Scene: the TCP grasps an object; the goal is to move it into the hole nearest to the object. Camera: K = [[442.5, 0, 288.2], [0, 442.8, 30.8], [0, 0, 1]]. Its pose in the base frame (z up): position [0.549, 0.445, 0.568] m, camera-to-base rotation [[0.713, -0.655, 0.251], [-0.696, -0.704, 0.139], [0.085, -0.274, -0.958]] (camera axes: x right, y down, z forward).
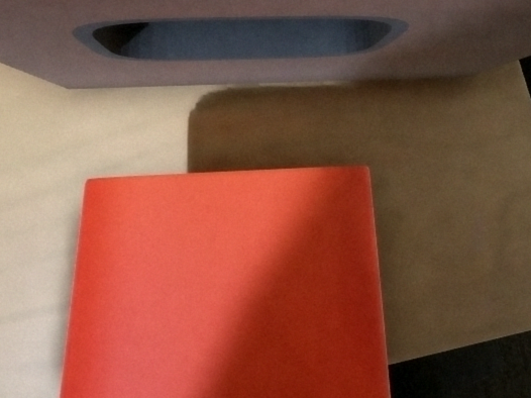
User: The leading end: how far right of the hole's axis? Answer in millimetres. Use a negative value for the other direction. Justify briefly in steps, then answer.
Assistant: Leading end at (232, 172), hole at (246, 42)
Gap along the axis ≈ 19.3 mm
Pushed straight in, it lands at (230, 50)
Its miss has a component of 15.8 px left
Scale that way ≈ 6.29 px/mm
Offset = 15.8 / 6.29 = 2.5 mm
Answer: -2.5

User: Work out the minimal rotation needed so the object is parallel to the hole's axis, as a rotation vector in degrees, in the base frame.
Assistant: [4, -3, 1]

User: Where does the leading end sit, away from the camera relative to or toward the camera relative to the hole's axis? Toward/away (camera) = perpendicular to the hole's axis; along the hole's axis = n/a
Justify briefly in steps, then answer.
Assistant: Leading end at (232, 172), hole at (246, 42)
Gap along the axis ≈ 19.3 mm
Pushed straight in, it lands at (230, 50)
Its miss has a component of 7.8 px away from the camera
Scale that way ≈ 1.51 px/mm
Offset = 7.8 / 1.51 = 5.2 mm
Answer: Away

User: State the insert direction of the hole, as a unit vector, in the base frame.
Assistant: [0.66, 0.75, 0.00]

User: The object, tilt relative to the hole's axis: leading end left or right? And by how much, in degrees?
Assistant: Right, 1 degree

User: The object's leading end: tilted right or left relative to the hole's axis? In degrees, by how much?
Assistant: Right, 1 degree

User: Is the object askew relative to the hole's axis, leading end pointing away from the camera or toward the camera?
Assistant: Away

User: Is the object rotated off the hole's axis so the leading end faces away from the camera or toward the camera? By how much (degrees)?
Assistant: Away, 5 degrees
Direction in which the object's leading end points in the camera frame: [-0.04, -0.94, 0.35]
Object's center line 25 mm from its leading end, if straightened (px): (234, 361)
